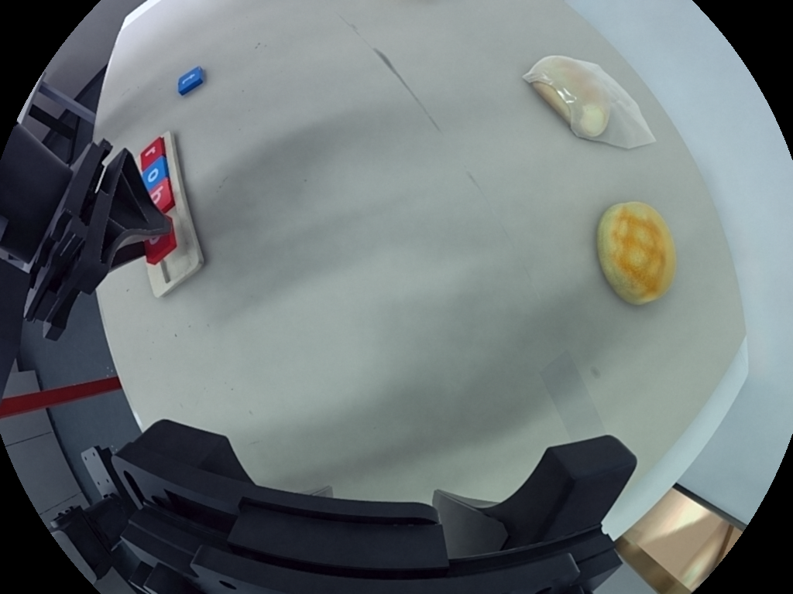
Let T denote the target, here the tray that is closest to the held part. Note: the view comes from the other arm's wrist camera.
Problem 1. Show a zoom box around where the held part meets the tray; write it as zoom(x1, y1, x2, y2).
zoom(140, 150, 270, 280)
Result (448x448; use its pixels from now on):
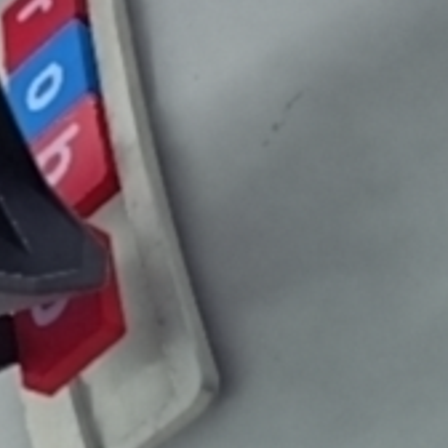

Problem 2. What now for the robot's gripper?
Swing the held part's rear end 3° down in the image and 3° closer to the camera, pivoting on its leading end. Shift the held part 2 mm up in the image and 5 mm farther from the camera. Then slide it straight in.
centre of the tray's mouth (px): (99, 313)
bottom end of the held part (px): (77, 314)
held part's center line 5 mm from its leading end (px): (64, 309)
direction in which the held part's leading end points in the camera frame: [0.02, 0.12, 0.99]
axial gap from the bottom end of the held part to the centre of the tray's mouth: 12 mm
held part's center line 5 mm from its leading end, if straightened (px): (64, 310)
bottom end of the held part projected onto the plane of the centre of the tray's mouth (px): (107, 324)
